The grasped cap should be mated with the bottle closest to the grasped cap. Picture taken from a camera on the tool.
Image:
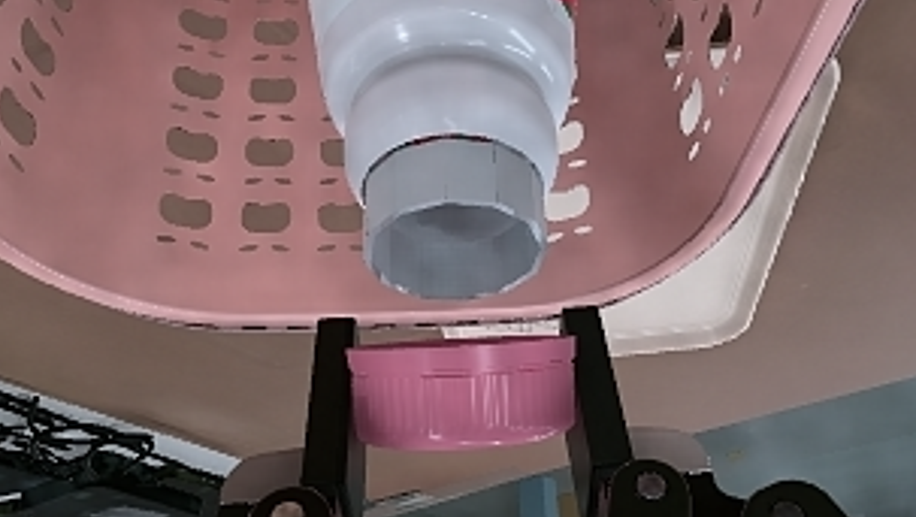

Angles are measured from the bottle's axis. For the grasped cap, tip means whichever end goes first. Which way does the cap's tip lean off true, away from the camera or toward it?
Toward

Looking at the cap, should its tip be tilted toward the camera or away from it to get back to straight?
away

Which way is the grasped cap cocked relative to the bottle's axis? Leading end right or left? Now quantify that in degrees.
left, 1°

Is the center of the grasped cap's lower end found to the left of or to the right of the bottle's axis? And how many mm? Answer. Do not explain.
right, 0.2 mm

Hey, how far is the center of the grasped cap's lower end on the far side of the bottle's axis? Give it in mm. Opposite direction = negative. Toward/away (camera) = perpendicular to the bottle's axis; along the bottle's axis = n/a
-0.2

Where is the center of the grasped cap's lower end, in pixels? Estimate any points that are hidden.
[461, 341]

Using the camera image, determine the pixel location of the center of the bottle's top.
[456, 255]

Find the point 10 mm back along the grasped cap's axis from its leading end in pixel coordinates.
[464, 397]

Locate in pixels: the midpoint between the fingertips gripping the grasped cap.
[460, 345]

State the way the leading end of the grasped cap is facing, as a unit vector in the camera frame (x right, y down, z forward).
[-0.05, -1.00, -0.05]

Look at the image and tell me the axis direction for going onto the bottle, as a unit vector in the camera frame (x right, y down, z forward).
[-0.07, -0.89, 0.44]

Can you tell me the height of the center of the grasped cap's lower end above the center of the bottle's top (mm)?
18.2 mm

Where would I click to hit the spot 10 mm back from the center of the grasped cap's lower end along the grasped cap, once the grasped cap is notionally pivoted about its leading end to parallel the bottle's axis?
[463, 393]

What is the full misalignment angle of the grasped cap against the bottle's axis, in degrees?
29°
